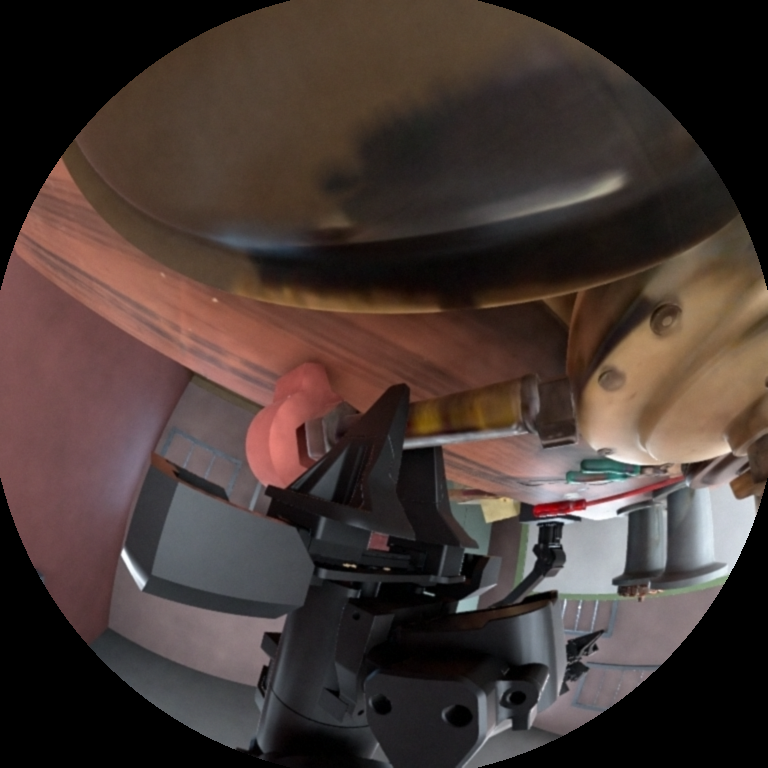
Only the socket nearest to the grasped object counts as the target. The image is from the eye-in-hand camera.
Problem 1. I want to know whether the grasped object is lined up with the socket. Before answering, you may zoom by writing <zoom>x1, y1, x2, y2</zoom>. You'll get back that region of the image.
<zoom>250, 280, 580, 610</zoom>
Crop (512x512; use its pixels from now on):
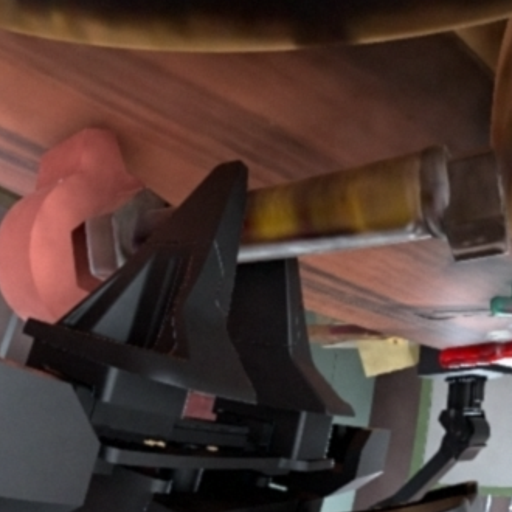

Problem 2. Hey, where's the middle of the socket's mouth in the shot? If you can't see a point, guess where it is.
(113, 255)

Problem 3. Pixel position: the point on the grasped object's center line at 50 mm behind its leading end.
(214, 231)

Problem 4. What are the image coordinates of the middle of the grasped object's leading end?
(122, 244)

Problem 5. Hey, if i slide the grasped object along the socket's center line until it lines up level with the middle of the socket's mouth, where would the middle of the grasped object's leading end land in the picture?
(117, 244)

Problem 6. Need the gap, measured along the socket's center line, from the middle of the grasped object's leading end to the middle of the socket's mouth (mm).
4.0 mm

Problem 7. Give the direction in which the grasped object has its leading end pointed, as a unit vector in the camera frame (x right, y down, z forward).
[-0.76, 0.22, 0.61]

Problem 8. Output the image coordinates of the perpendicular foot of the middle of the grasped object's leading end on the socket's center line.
(119, 254)

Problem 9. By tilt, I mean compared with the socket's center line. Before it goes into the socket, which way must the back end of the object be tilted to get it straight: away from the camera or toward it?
The back end must be tilted 4.0° toward the camera.

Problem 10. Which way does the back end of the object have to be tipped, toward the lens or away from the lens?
Toward the lens

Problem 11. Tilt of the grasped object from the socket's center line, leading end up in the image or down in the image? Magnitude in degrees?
up, 0.6°

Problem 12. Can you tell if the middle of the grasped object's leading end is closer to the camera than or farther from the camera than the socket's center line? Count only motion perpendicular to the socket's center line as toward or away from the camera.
farther
